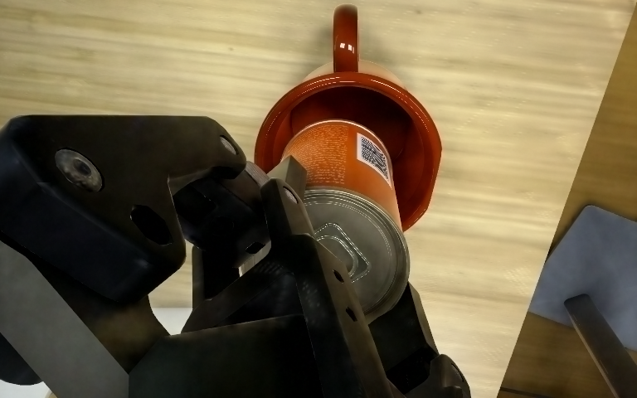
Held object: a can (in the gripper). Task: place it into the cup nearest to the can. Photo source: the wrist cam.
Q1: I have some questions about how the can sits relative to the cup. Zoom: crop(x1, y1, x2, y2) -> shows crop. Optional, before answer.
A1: crop(100, 0, 480, 380)
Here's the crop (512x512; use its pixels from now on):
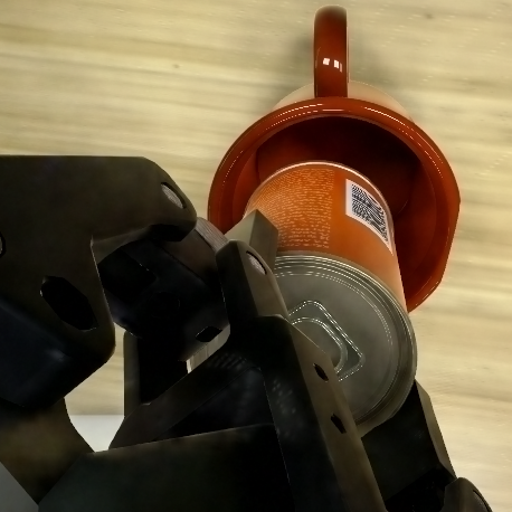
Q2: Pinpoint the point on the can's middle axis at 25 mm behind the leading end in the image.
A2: [313, 261]
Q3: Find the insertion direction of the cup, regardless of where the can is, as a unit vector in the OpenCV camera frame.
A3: [0.08, -0.44, 0.90]
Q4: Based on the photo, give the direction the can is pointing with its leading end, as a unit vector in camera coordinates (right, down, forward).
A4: [0.07, -0.39, 0.92]
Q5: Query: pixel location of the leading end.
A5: [317, 234]
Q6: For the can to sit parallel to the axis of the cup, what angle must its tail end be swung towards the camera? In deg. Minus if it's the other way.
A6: -3
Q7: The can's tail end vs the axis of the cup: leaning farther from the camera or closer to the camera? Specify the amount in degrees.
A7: 3 deg closer
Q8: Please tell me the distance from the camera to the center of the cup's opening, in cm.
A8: 23.7 cm
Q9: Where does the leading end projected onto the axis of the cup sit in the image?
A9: [331, 235]
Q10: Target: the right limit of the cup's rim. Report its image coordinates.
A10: [448, 240]
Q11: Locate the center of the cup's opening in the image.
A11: [332, 228]
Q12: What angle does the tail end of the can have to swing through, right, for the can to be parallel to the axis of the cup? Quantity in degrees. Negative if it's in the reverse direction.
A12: 0
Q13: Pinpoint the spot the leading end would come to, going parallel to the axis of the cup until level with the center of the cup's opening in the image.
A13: [318, 227]
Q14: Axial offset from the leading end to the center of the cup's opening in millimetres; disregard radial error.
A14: 6 mm
